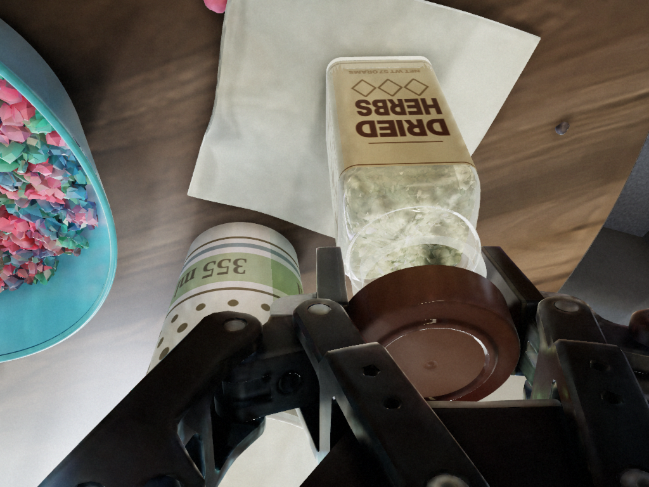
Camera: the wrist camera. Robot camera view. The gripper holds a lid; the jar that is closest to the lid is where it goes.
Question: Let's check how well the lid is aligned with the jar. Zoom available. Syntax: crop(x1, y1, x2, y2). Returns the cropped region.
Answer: crop(280, 160, 550, 430)
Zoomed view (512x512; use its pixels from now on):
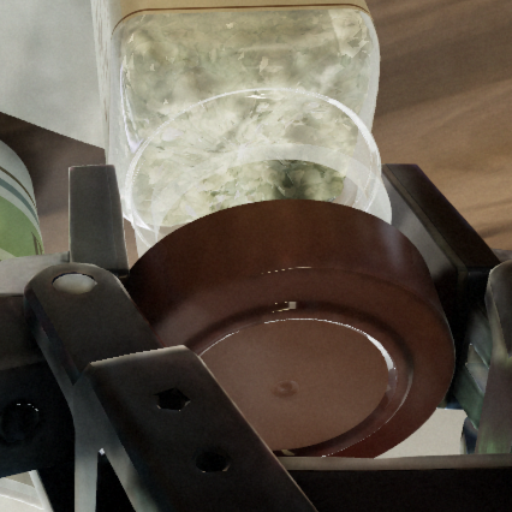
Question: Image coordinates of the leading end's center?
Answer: (269, 317)
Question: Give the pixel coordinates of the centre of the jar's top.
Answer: (263, 236)
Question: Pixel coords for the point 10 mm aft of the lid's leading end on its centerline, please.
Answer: (281, 374)
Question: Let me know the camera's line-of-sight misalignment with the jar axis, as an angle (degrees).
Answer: 49.3°
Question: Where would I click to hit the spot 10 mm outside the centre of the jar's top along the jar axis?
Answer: (276, 288)
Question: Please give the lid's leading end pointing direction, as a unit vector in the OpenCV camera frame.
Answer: [-0.02, -0.63, 0.78]
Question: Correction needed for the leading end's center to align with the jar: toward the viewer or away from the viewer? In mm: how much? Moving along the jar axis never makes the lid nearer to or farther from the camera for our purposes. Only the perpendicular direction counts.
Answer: Toward, 1.1 mm
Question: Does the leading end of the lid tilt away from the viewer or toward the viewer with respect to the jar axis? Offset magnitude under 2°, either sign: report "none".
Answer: Away
